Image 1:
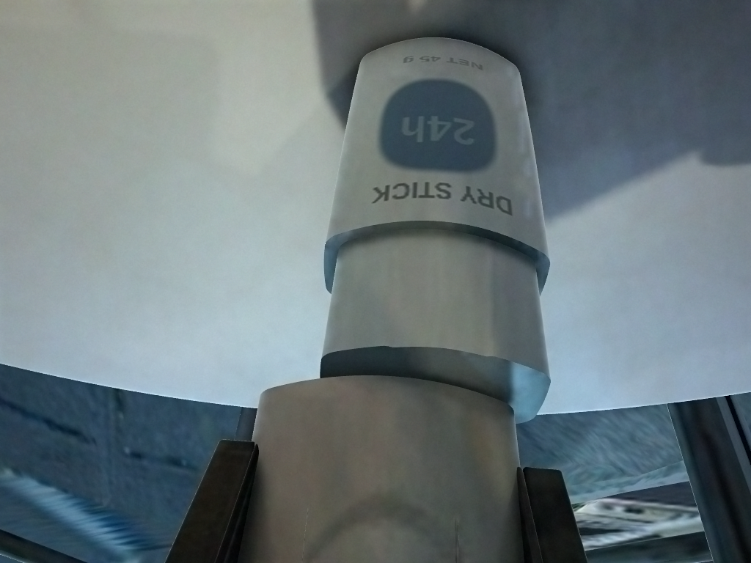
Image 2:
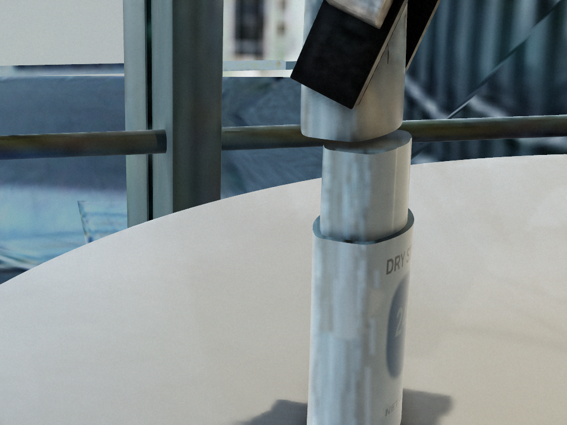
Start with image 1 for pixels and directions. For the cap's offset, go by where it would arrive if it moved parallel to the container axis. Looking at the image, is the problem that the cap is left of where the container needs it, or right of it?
It's left of it.

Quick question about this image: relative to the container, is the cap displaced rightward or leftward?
It's displaced leftward.

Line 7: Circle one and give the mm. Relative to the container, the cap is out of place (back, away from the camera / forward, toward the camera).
Back, away from the camera, 7.5 mm
